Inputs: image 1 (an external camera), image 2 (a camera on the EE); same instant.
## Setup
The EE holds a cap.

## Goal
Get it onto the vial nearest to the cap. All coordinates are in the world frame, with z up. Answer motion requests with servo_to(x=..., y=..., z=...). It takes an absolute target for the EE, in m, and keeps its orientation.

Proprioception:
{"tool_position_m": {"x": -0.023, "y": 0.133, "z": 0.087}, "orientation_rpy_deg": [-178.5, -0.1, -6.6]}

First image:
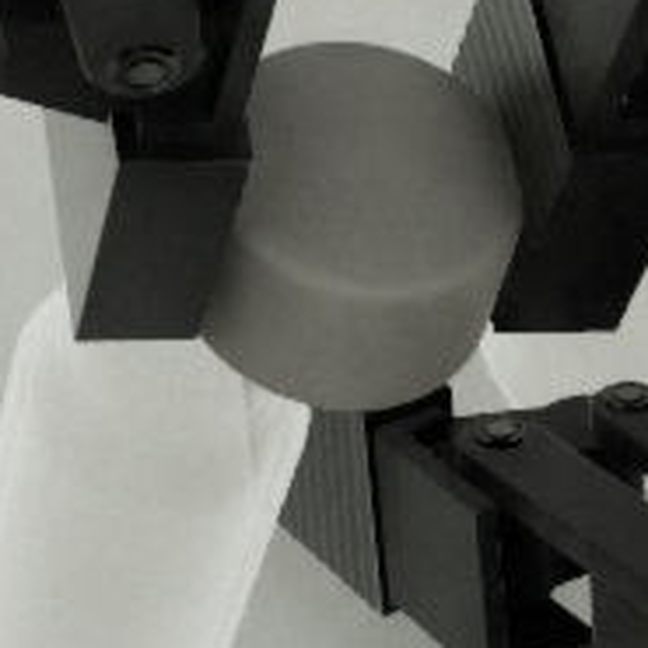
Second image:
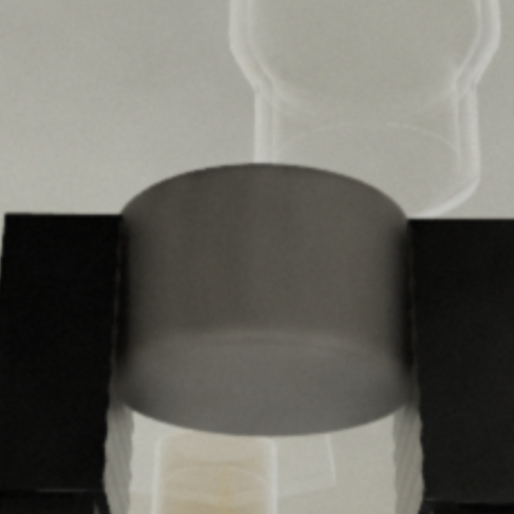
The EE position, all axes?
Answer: {"x": -0.023, "y": 0.133, "z": 0.087}
